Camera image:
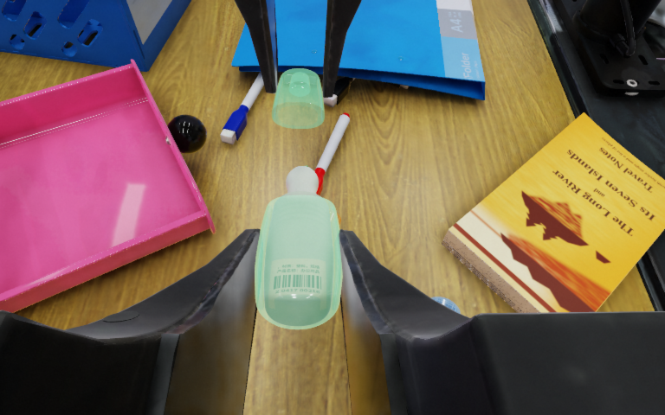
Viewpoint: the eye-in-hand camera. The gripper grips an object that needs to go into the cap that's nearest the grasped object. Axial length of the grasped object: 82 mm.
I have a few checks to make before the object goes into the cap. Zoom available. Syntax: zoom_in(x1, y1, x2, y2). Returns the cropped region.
zoom_in(220, 70, 390, 240)
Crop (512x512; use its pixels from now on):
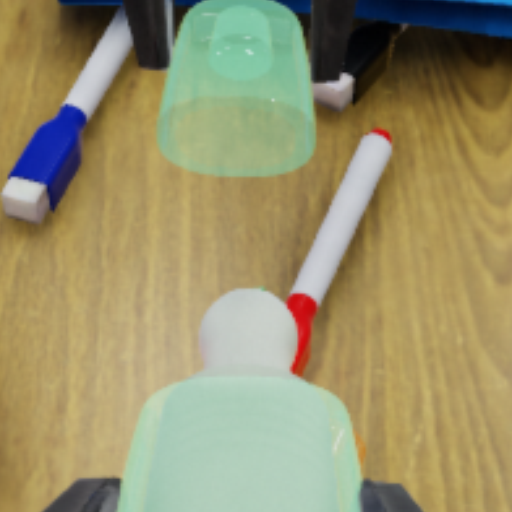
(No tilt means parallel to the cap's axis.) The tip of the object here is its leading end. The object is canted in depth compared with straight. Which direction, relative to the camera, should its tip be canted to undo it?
Toward the camera
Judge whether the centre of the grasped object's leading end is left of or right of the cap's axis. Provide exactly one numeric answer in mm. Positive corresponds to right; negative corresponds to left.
3.2
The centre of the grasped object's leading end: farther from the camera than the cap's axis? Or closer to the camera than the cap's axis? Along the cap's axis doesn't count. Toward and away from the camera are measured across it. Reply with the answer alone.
Farther
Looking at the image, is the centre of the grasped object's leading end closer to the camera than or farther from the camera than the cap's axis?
Farther
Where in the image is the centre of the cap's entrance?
(236, 138)
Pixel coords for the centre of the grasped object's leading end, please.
(250, 289)
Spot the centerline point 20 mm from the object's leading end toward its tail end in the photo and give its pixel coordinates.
(247, 365)
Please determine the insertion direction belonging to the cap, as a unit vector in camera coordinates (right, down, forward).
[-0.02, -0.71, 0.71]
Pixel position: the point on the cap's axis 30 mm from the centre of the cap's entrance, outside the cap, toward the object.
(229, 256)
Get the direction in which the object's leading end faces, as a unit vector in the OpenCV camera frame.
[-0.04, -0.57, 0.82]
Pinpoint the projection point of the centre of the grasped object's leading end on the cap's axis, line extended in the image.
(228, 271)
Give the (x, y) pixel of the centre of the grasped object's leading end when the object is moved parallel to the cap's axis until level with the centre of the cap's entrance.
(255, 155)
